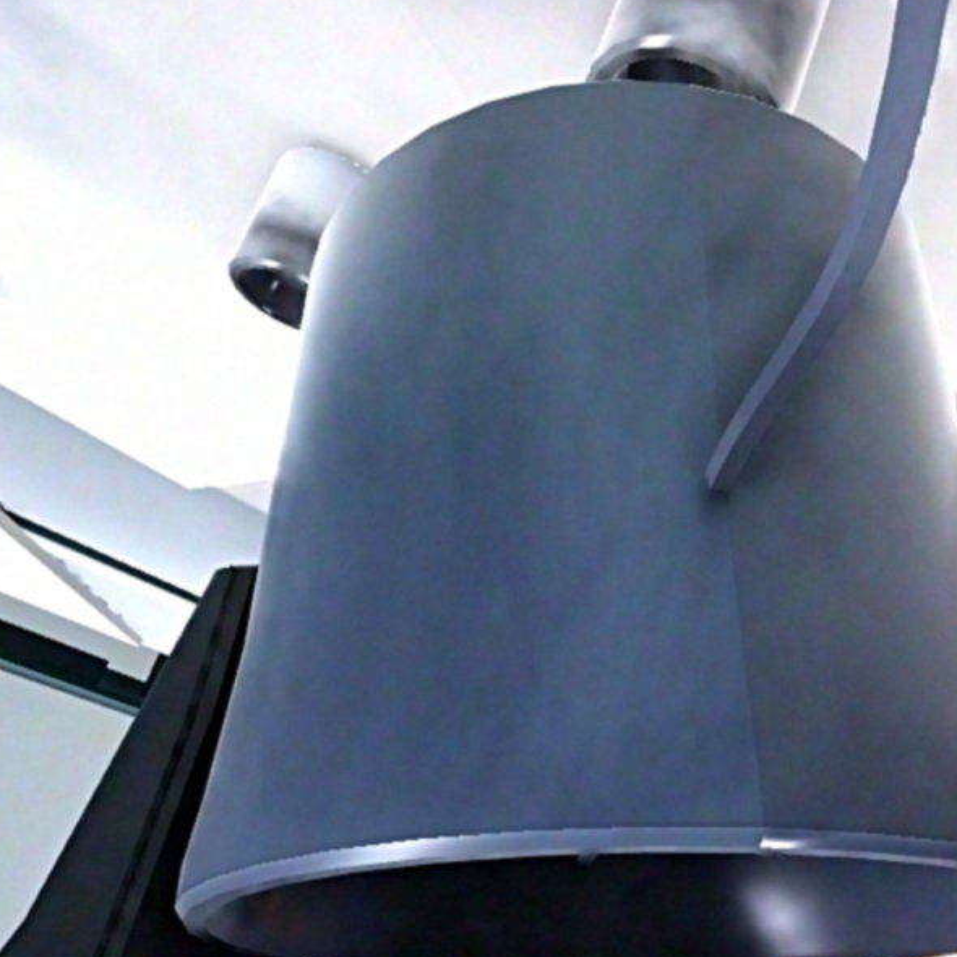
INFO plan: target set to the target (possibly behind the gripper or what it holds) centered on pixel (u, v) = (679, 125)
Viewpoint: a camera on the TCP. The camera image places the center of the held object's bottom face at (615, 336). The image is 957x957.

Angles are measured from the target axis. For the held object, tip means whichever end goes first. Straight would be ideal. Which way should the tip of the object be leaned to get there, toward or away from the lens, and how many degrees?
Toward the lens, 13°
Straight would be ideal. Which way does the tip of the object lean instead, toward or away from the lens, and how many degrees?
Away from the lens, 13°
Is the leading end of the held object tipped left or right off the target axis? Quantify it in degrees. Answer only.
Left, 17 degrees
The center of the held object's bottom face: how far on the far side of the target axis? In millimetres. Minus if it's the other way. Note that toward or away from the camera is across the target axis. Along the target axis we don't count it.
7.3
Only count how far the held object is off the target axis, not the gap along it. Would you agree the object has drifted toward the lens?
No
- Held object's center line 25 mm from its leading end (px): (622, 592)
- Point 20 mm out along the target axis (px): (609, 319)
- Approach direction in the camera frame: [0.31, -0.91, 0.29]
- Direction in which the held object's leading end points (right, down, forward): [-0.01, -0.89, 0.46]
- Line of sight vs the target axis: 50 degrees
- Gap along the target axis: 17.1 mm
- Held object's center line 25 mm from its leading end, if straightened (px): (522, 596)
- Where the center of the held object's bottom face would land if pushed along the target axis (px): (671, 181)
